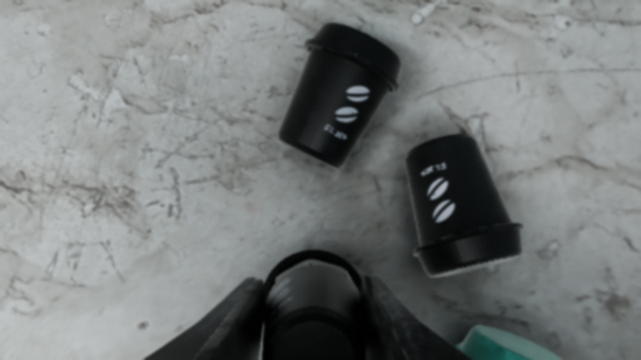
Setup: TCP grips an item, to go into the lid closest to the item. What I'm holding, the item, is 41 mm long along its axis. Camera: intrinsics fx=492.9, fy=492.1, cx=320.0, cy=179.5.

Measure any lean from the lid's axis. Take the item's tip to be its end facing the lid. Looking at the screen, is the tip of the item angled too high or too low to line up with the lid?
Too high
